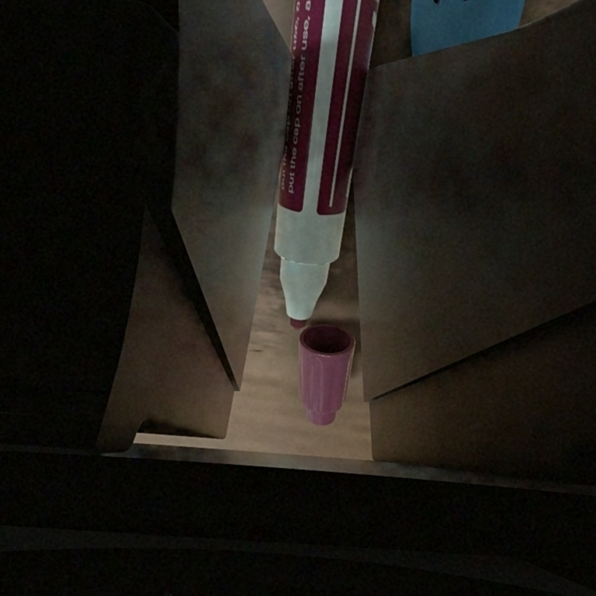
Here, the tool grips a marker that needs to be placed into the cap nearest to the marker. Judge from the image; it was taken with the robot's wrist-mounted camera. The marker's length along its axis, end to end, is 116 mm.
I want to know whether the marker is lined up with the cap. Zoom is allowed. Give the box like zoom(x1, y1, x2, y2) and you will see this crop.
zoom(220, 230, 390, 400)
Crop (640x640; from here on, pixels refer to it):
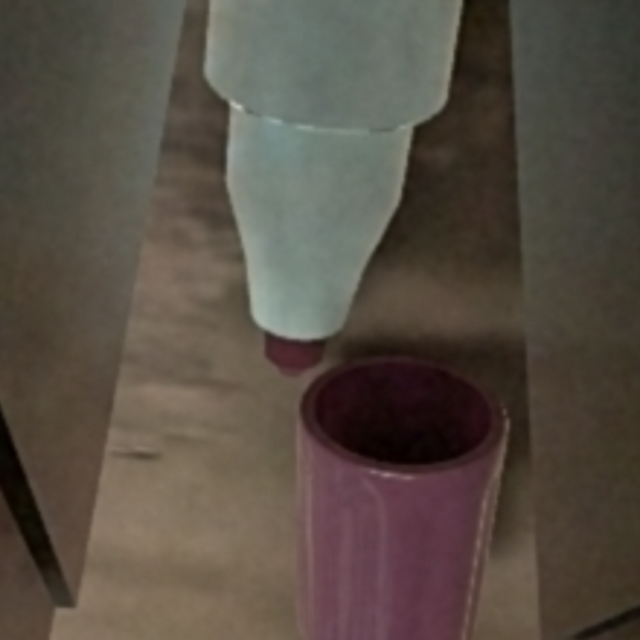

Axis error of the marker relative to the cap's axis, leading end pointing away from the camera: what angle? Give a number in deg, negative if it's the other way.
0

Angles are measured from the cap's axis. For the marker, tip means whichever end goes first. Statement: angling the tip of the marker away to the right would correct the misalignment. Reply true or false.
true

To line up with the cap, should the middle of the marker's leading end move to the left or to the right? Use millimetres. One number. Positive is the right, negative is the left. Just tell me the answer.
9.0

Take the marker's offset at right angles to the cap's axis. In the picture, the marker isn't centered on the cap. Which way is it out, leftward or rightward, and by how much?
Leftward, 9.0 mm
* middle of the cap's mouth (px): (402, 411)
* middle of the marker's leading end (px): (291, 369)
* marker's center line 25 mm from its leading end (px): (327, 71)
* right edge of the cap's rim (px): (492, 417)
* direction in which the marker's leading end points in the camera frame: [-0.10, 0.87, 0.48]
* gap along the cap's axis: 3.5 mm
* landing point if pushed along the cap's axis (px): (290, 405)
